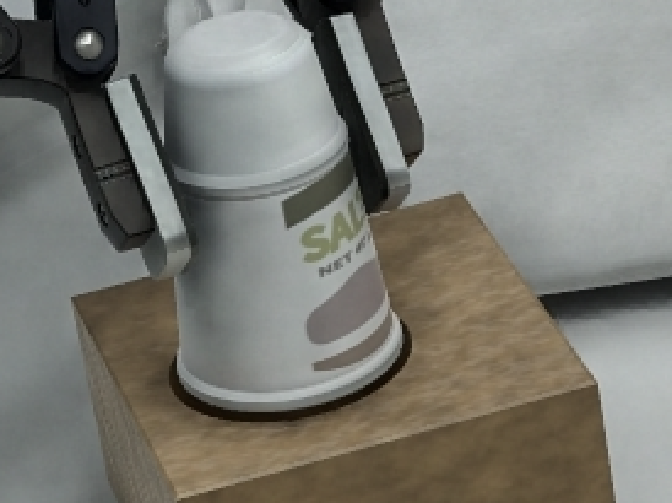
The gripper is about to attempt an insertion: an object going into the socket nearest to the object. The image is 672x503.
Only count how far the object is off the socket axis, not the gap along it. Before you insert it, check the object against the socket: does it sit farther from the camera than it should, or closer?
Closer
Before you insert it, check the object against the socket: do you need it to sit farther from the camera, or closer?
Farther
